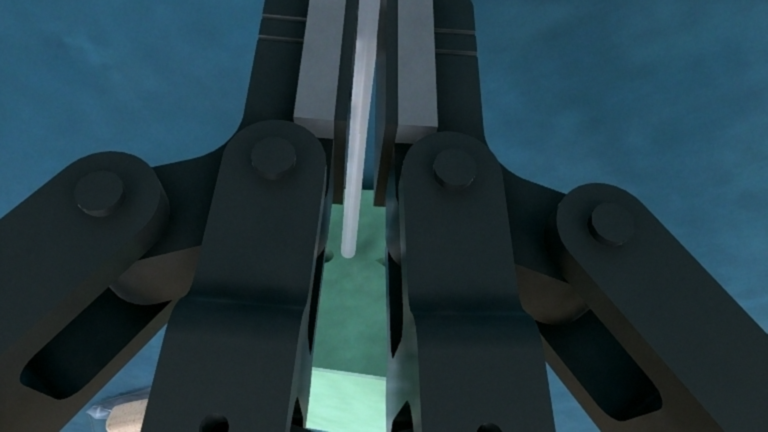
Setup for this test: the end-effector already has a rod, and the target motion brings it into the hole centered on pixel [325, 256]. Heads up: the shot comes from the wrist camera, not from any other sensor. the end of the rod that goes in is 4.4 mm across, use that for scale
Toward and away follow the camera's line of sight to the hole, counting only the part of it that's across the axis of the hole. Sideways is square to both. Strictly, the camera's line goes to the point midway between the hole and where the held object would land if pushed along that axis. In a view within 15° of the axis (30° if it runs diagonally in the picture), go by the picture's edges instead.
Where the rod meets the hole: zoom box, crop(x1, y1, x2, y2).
crop(300, 190, 410, 300)
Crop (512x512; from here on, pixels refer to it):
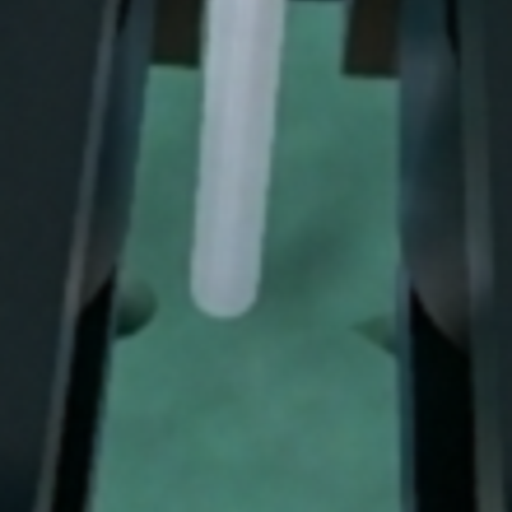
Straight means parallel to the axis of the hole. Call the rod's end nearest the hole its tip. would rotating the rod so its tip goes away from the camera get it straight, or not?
no
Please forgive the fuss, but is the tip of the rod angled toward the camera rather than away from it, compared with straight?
No
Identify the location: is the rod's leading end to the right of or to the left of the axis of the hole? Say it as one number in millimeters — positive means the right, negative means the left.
7
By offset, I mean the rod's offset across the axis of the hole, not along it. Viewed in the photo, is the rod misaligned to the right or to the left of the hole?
Right
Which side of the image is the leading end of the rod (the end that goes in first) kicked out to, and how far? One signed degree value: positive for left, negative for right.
11°
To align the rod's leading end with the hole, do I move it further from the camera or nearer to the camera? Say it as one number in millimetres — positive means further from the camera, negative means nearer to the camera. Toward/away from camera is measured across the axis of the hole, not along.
5
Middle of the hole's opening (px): (119, 307)
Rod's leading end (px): (223, 292)
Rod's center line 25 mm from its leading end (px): (241, 89)
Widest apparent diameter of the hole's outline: 78 px
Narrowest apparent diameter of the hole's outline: 60 px
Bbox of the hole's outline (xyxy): [81, 275, 157, 339]
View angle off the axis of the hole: 39°
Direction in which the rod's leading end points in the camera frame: [-0.09, 0.53, 0.84]
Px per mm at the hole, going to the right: 14.7
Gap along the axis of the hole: 4 mm
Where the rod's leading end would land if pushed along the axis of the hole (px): (235, 324)
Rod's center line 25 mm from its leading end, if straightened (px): (130, 45)
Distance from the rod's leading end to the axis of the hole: 9 mm
